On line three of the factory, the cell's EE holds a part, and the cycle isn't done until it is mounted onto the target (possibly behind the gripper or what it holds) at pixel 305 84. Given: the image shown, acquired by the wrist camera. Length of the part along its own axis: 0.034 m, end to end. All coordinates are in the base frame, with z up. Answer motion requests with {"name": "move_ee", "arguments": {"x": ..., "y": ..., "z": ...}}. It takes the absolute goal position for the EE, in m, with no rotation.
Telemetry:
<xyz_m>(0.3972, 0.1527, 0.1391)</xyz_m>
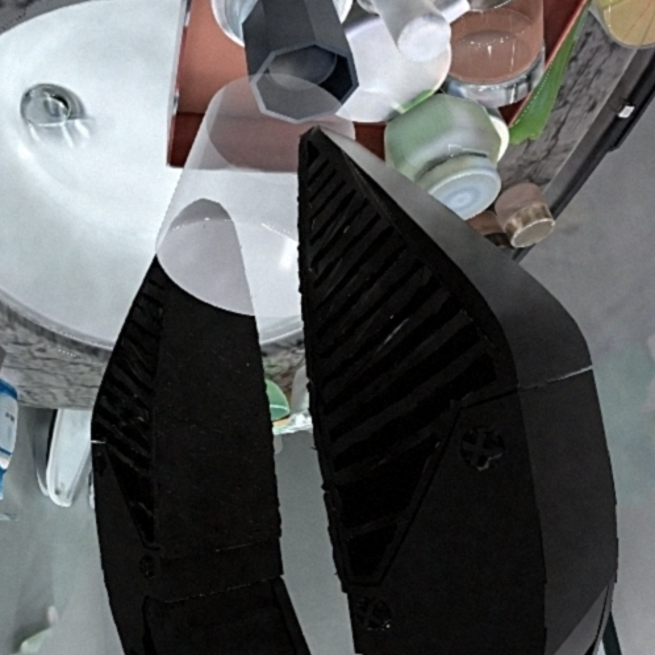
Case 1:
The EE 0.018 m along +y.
{"name": "move_ee", "arguments": {"x": 0.3972, "y": 0.1707, "z": 0.1391}}
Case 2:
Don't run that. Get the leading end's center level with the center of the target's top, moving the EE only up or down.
{"name": "move_ee", "arguments": {"x": 0.3972, "y": 0.1527, "z": 0.1232}}
